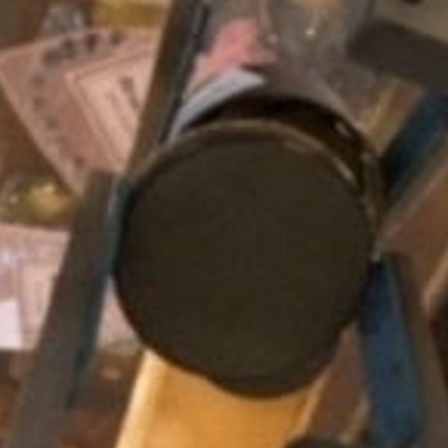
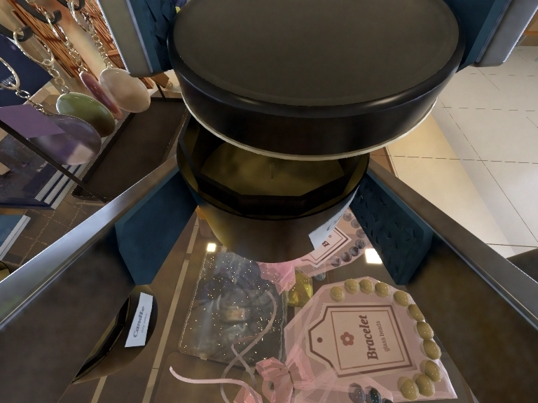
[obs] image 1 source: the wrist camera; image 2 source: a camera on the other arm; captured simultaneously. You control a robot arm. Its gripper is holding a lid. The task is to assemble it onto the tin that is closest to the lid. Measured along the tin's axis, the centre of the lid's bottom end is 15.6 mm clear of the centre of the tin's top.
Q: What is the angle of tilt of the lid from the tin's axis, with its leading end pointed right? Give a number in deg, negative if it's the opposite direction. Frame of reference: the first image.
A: -5
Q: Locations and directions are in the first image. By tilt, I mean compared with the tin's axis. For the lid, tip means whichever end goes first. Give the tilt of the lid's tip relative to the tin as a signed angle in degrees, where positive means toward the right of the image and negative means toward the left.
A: -5°
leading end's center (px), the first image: x=241, y=251
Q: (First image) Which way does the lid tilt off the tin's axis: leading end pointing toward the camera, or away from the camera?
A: away
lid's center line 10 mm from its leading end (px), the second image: x=308, y=16
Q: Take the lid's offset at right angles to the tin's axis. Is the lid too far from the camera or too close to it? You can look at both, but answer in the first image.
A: Too far from the camera, by 2 mm.
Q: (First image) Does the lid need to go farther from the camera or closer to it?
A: Closer to the camera, by 2 mm.
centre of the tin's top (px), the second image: x=272, y=125
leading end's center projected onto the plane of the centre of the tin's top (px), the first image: x=238, y=226
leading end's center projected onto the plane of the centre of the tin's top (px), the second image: x=296, y=113
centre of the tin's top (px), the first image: x=274, y=214
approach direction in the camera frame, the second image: [0.00, 0.54, 0.84]
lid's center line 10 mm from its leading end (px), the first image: x=246, y=266
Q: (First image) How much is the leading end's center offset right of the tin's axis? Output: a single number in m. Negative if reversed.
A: -0.010
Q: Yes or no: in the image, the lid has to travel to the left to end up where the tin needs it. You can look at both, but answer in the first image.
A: No
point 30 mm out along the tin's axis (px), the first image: x=285, y=265
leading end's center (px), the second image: x=303, y=62
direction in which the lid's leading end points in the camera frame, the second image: [0.04, 0.44, 0.90]
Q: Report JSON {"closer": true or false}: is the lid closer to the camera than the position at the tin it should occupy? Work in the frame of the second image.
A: {"closer": false}
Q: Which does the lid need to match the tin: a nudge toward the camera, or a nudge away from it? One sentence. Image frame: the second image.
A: It needs a nudge toward the camera.
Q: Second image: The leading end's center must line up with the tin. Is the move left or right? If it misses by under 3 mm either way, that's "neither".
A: left
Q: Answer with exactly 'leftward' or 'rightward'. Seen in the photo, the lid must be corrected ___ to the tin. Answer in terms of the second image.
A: leftward
